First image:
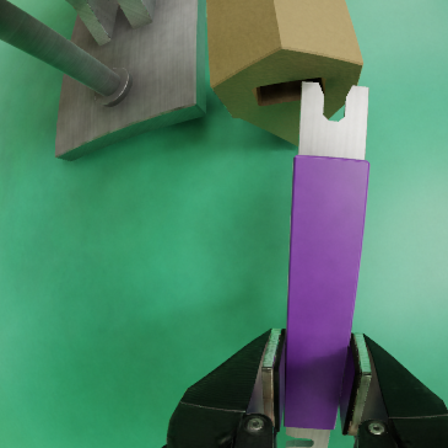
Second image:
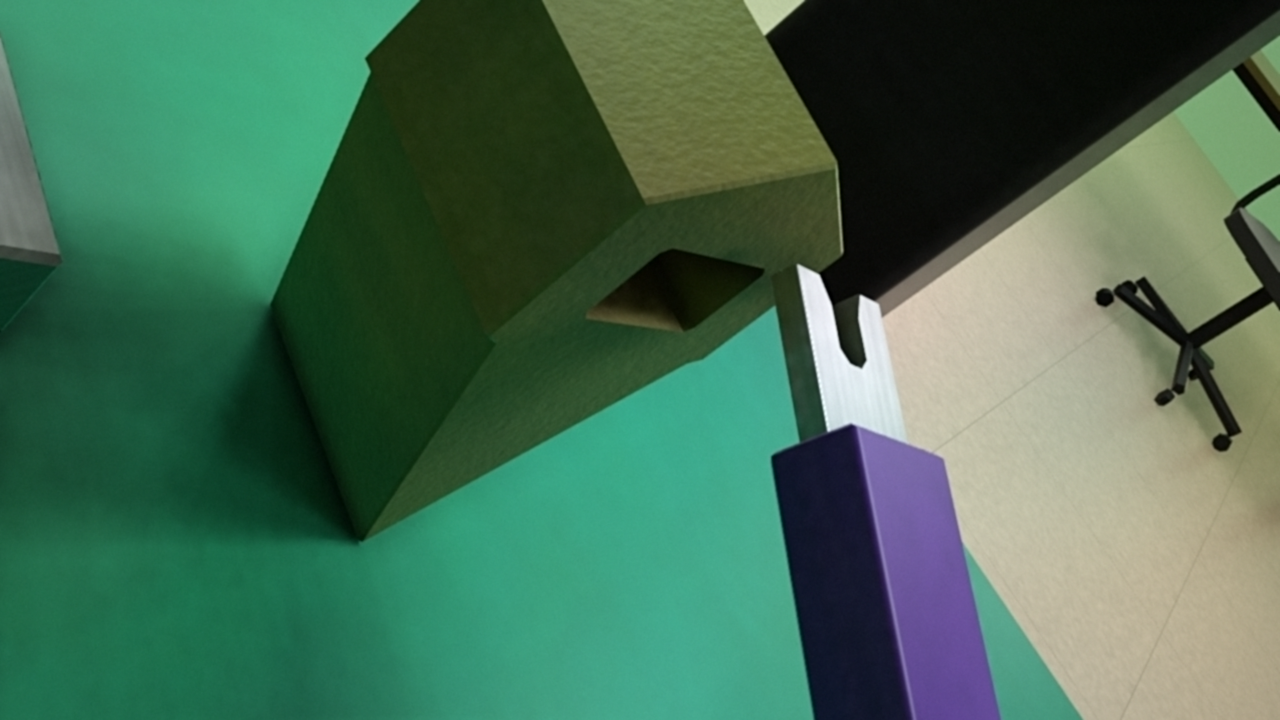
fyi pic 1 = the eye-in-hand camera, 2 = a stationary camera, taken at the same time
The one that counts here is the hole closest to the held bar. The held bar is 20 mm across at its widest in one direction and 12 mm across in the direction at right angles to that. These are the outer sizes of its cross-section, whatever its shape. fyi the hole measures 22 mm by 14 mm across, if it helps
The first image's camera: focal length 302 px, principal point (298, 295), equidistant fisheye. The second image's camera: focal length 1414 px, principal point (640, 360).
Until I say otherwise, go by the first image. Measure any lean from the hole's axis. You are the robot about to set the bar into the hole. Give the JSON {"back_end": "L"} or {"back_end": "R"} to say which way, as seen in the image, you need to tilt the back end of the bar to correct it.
{"back_end": "R"}
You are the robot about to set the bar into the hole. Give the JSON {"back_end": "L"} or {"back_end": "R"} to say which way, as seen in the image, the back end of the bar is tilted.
{"back_end": "L"}
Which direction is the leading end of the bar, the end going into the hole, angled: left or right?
right
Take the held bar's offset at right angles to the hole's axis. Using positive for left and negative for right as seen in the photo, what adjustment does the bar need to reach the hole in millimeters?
+13.2 mm
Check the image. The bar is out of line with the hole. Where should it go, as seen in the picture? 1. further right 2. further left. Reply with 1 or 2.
2
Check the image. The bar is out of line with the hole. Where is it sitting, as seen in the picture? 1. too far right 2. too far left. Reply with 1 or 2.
1
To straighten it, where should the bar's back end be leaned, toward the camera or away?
It should be leaned toward the camera.
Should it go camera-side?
No.
